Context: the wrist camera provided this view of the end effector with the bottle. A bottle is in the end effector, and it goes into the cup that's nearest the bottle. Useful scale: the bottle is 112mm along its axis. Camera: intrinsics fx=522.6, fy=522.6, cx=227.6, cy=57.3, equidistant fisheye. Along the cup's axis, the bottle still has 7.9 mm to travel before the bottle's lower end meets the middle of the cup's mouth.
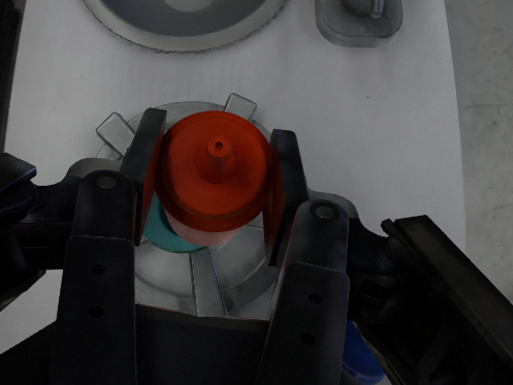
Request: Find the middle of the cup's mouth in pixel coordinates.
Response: (182, 200)
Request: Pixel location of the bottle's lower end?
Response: (205, 206)
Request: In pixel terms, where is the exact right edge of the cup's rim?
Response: (233, 200)
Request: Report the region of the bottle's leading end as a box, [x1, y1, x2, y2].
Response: [165, 168, 245, 246]
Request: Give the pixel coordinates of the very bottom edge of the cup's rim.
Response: (181, 251)
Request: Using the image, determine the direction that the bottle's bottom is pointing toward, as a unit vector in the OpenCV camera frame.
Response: [-0.07, 0.40, 0.92]
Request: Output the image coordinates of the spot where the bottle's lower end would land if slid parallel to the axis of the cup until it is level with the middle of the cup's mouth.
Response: (206, 207)
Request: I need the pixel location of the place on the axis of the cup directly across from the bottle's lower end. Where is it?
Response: (181, 199)
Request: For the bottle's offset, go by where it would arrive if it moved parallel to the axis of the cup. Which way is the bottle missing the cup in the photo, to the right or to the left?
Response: It's missing it to the right.
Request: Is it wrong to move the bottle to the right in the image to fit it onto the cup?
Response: Yes
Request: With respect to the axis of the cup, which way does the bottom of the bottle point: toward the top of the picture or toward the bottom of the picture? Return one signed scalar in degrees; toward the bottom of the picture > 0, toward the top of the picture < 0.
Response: 4
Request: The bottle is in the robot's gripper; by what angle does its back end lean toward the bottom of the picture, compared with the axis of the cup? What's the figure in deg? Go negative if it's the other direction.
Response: -4
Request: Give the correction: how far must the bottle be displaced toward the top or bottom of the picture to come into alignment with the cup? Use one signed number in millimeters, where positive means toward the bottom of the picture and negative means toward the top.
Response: -3.2 mm
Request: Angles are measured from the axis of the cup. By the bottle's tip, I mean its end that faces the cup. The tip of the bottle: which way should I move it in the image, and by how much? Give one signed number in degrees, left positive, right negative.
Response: -2°
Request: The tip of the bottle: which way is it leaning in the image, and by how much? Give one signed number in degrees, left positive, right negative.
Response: 2°
